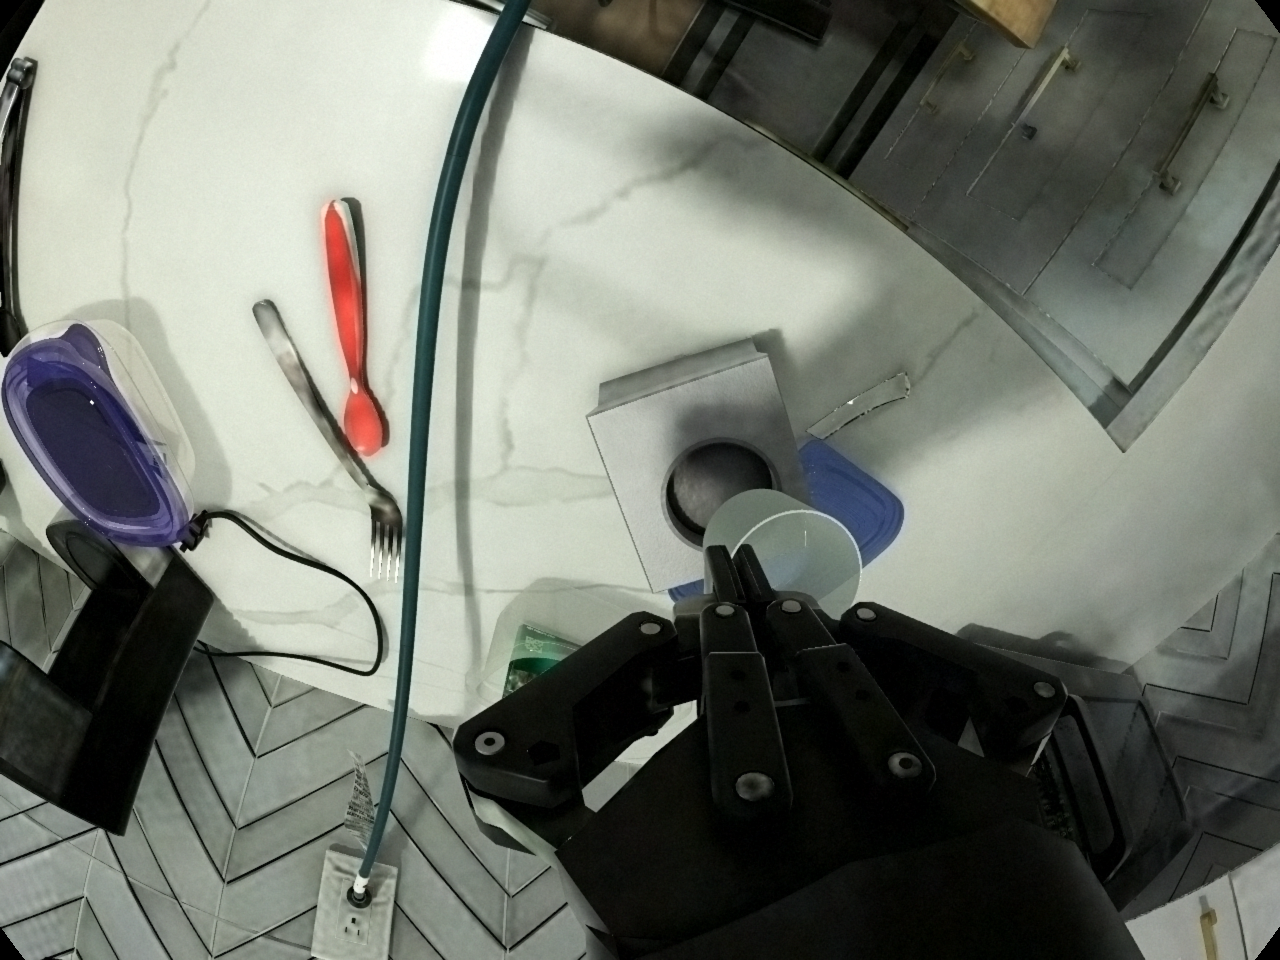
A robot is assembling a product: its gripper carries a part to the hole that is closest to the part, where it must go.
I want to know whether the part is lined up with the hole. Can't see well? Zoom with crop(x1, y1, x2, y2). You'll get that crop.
crop(590, 370, 860, 640)
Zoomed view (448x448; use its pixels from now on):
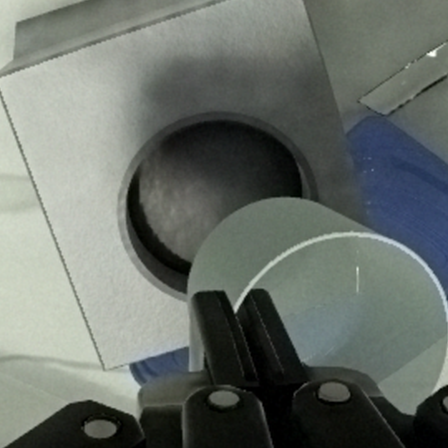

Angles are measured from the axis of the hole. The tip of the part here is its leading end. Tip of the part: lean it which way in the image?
Right

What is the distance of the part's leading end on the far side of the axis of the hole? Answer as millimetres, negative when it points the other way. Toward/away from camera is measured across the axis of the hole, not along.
+18.2

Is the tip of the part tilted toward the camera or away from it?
away

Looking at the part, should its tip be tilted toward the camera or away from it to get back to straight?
toward

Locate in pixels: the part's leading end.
(277, 288)

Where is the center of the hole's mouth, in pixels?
(218, 212)

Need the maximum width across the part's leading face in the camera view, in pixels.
184 px

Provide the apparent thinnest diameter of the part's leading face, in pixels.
169 px

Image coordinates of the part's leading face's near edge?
(251, 202)

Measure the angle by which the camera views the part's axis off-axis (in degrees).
22 deg

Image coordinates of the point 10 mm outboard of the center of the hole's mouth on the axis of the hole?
(221, 224)

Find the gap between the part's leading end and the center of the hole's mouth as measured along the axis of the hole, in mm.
14.1 mm

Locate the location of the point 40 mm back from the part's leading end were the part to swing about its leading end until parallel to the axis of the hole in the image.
(302, 361)

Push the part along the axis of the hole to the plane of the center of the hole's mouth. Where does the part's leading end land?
(270, 267)
